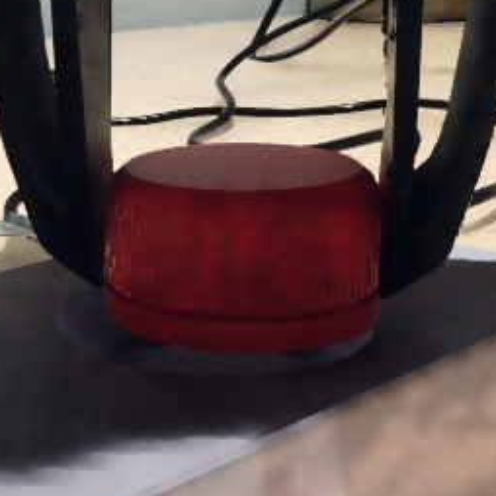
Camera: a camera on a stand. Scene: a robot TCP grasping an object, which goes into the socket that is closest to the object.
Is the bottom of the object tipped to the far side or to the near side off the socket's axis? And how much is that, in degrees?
0°
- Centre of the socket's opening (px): (209, 317)
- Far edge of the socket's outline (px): (211, 272)
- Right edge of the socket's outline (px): (373, 322)
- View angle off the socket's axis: 71°
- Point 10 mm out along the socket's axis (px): (210, 235)
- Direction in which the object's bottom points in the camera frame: [0.05, 0.97, 0.24]
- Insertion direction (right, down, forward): [0.05, 0.97, 0.24]
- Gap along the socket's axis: 1.5 mm
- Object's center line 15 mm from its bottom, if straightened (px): (240, 181)
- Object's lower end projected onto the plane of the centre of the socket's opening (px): (238, 318)
